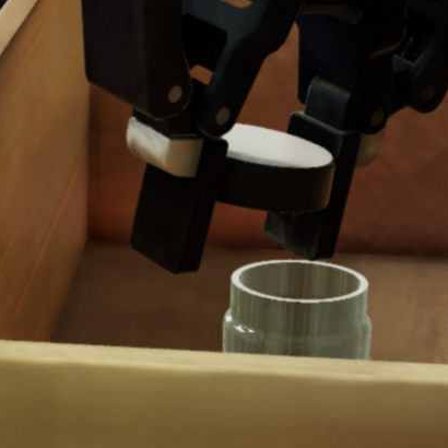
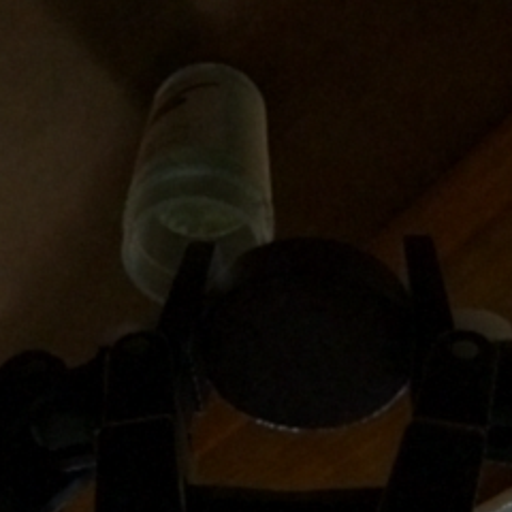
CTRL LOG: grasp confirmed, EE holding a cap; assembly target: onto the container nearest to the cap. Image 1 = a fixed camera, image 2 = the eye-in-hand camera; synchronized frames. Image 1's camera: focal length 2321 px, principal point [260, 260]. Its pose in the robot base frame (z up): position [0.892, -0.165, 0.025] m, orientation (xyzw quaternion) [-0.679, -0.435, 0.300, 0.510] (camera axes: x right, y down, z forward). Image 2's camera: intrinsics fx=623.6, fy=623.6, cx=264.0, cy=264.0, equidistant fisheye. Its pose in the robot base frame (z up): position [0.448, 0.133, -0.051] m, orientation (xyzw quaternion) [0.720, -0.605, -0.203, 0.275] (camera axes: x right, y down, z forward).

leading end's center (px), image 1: [247, 187]
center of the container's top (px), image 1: [299, 280]
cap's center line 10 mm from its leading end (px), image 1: [254, 151]
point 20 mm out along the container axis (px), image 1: [302, 211]
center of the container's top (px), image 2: [195, 258]
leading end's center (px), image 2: [308, 322]
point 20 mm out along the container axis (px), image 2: [192, 312]
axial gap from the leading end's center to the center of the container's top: 32.7 mm
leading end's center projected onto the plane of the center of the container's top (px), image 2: [296, 230]
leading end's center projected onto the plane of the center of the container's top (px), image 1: [243, 303]

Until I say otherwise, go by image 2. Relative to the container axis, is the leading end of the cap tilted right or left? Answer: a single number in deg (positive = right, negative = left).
8

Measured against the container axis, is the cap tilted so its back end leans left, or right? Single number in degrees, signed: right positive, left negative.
-8

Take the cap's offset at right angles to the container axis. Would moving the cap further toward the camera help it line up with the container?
No

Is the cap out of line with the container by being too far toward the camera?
Yes

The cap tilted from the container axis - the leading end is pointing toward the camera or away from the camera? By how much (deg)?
4 degrees away

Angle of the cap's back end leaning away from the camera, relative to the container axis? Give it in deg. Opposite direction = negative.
-4

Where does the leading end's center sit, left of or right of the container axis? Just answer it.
right

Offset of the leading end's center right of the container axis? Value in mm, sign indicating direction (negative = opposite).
25.9

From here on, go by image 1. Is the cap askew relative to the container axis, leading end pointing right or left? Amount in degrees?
9 degrees left

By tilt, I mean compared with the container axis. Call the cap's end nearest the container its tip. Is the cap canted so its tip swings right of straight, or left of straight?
Left
